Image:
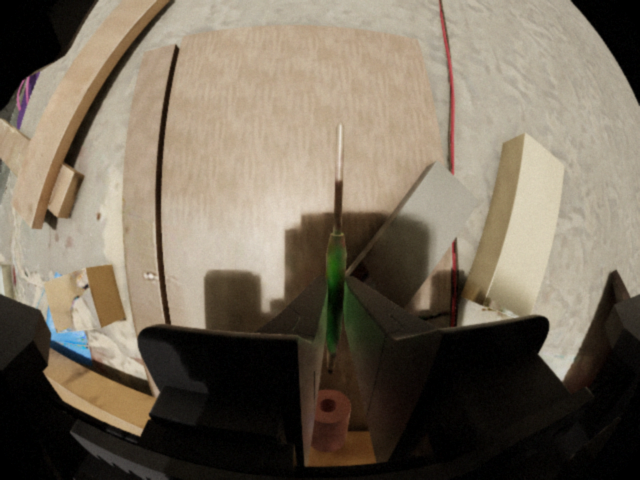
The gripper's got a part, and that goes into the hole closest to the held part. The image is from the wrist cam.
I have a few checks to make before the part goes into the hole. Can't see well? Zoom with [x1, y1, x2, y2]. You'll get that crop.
[250, 320, 380, 450]
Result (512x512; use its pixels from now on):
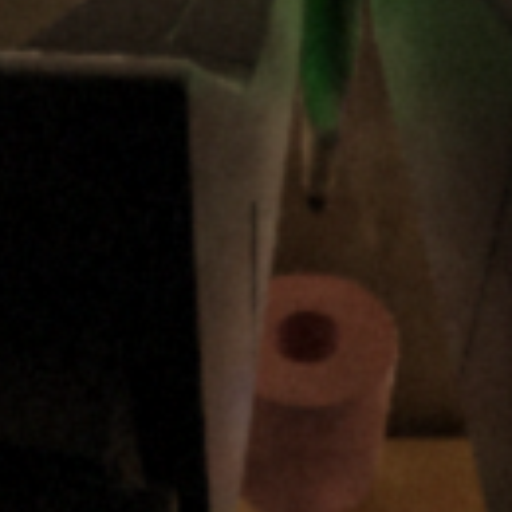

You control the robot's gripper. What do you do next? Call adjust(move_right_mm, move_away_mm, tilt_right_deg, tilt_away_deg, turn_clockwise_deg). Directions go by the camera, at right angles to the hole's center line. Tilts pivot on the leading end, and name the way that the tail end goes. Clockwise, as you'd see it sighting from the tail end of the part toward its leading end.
adjust(-0.4, 2.4, -1, -1, 0)

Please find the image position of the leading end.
[317, 206]

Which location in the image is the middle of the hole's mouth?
[307, 336]

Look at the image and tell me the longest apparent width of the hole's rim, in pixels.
70

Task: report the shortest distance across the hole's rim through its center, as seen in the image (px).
52

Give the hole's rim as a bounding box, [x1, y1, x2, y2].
[273, 311, 342, 363]

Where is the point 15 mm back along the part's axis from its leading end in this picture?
[322, 118]

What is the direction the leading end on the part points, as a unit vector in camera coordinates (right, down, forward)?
[-0.02, 0.96, 0.27]

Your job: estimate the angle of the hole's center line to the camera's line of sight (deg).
37

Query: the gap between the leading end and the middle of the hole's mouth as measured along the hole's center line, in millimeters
31.8

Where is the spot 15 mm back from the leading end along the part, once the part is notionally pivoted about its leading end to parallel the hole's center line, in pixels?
[321, 120]

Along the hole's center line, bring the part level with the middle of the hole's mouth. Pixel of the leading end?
[309, 349]

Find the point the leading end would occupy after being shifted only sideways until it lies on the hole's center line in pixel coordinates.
[314, 193]
